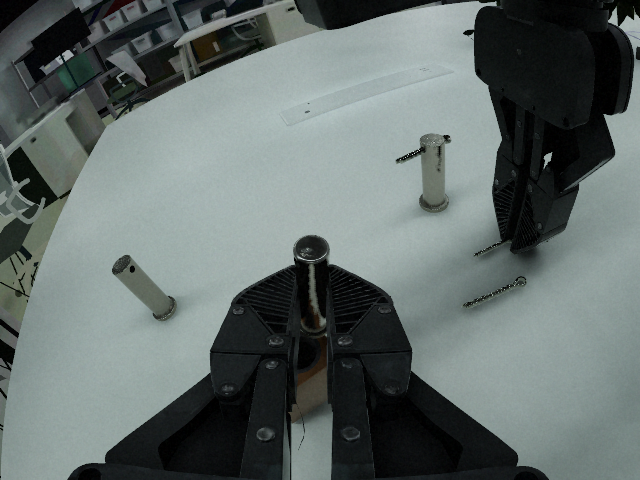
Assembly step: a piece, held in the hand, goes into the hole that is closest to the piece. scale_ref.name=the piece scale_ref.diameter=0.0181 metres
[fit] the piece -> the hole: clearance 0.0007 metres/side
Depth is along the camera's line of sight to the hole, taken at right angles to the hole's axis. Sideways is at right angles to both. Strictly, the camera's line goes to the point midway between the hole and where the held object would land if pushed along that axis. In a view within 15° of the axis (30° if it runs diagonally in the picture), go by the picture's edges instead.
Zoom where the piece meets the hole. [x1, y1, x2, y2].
[230, 240, 410, 420]
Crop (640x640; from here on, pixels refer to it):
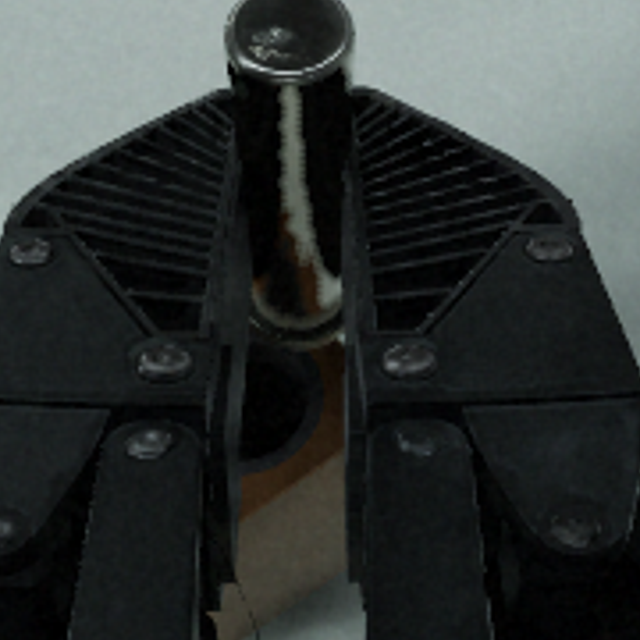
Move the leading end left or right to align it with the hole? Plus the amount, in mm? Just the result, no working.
left, 15.1 mm
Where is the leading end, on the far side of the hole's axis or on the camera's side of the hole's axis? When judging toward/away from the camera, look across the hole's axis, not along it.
far side
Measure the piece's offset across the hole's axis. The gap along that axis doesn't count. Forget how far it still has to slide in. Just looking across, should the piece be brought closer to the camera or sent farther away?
closer
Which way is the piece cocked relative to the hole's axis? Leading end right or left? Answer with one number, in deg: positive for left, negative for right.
10.5
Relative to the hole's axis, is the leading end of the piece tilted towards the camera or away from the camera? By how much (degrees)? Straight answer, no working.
away, 9.3°
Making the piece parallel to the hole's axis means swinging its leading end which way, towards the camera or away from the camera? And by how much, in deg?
towards, 9.3°
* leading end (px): (299, 297)
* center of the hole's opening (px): (245, 400)
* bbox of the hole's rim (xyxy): [183, 343, 308, 460]
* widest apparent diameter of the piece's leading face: 122 px
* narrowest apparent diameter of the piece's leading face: 108 px
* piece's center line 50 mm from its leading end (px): (291, 102)
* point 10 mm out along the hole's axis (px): (224, 373)
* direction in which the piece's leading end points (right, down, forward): [0.00, 0.65, 0.76]
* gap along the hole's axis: 6.5 mm
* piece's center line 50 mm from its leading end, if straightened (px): (189, 93)
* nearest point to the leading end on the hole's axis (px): (232, 383)
